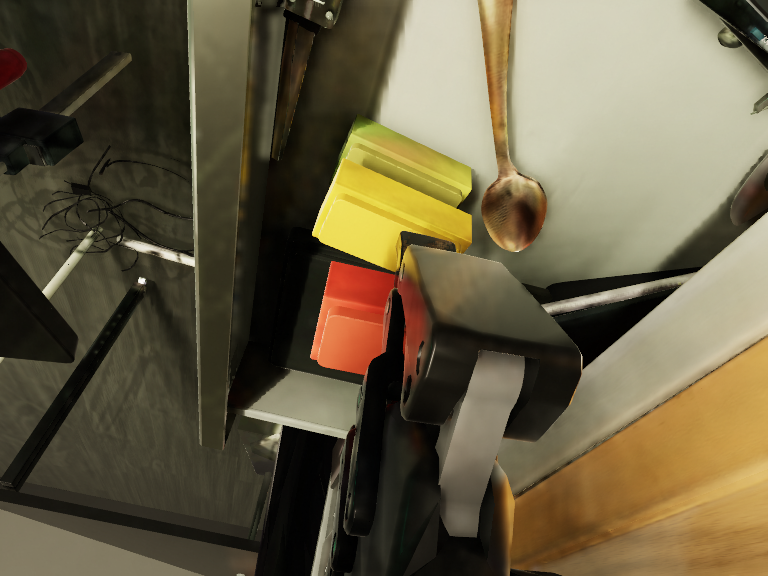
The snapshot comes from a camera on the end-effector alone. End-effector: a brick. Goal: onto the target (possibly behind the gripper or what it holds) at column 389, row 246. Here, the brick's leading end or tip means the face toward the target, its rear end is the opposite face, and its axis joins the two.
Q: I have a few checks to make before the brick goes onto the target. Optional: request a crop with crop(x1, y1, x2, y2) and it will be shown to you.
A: crop(260, 150, 560, 450)
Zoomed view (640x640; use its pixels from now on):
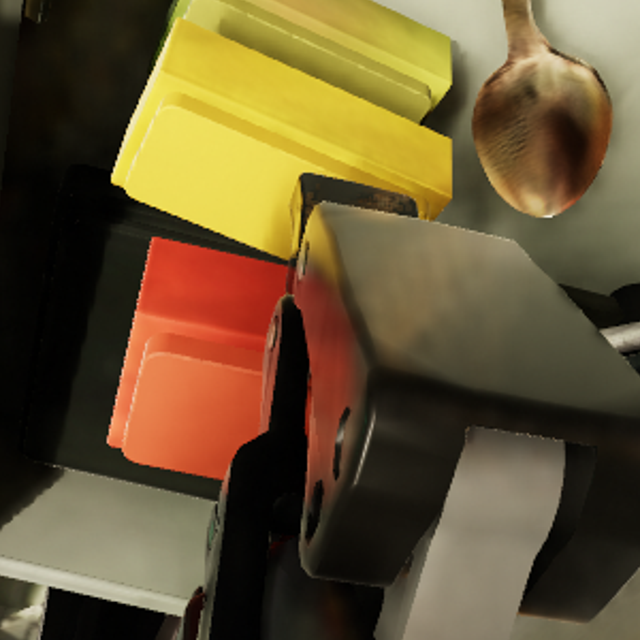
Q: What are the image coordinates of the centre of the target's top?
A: (275, 206)
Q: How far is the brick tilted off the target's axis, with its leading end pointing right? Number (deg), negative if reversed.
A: -3
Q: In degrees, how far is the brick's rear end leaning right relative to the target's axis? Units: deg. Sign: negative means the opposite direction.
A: +3
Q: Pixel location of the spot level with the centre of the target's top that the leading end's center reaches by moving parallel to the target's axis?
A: (328, 207)
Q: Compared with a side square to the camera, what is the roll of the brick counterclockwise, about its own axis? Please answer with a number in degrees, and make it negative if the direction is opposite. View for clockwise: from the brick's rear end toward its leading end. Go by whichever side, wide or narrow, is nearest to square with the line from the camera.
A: -15
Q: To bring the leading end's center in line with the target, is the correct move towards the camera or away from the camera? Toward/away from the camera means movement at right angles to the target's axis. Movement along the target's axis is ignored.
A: away
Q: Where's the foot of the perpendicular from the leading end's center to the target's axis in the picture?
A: (254, 339)
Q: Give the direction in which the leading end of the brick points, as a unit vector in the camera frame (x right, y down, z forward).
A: [0.05, -0.66, 0.75]
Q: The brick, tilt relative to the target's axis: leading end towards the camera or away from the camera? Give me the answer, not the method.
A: away
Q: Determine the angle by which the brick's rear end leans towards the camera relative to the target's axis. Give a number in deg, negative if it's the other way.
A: +7
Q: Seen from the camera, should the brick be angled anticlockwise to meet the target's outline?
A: No
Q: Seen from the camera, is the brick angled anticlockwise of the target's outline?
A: Yes
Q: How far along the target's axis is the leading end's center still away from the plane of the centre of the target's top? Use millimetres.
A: 35.2 mm
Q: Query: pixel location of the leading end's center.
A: (313, 342)
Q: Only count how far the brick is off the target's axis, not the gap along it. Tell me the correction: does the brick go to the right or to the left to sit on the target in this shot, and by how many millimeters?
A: To the left, 10.5 millimeters
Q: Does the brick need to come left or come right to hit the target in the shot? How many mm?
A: Left, 10.5 mm
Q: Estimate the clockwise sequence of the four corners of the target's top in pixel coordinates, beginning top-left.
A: (162, 99), (437, 217), (371, 296), (118, 195)
